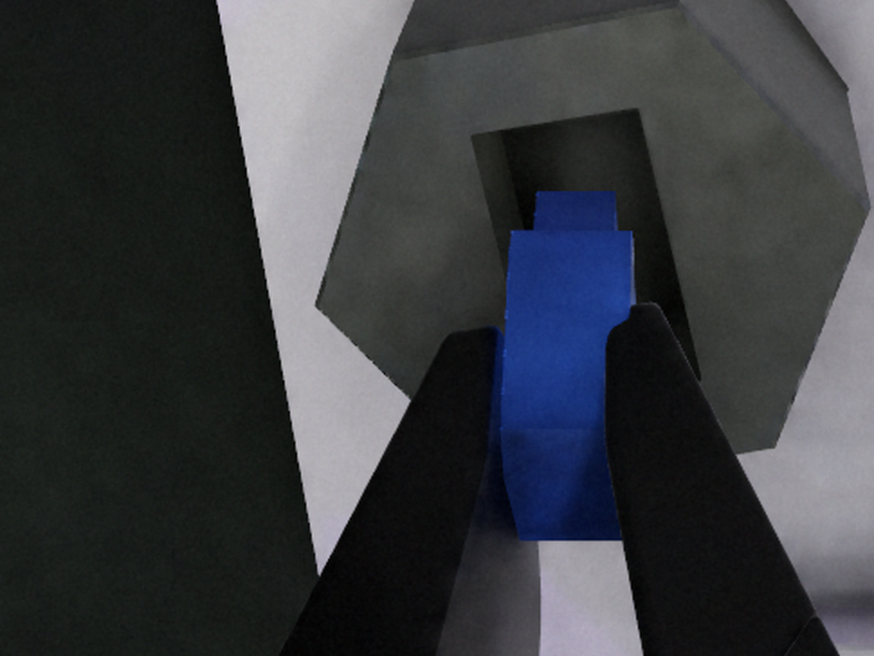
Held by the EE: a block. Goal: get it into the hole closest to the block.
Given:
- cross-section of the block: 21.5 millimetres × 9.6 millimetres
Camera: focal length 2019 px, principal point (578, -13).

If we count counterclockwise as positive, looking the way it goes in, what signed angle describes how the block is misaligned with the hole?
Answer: -10.2°

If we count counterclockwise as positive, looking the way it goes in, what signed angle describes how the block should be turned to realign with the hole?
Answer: 10.2°

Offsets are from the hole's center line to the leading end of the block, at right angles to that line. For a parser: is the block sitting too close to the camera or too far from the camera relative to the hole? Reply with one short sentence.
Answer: It is too close to the camera.

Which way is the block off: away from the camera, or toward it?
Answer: toward

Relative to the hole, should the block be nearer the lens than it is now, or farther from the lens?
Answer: Farther

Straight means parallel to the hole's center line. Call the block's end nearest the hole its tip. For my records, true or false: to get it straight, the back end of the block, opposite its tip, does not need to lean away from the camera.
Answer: True

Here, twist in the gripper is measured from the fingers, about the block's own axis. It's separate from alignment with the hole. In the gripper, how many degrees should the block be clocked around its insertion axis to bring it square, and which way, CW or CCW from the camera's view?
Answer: 9.3° CCW

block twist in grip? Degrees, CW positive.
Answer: +9.3°

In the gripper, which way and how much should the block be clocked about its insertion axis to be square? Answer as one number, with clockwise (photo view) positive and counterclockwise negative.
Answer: -9.3°
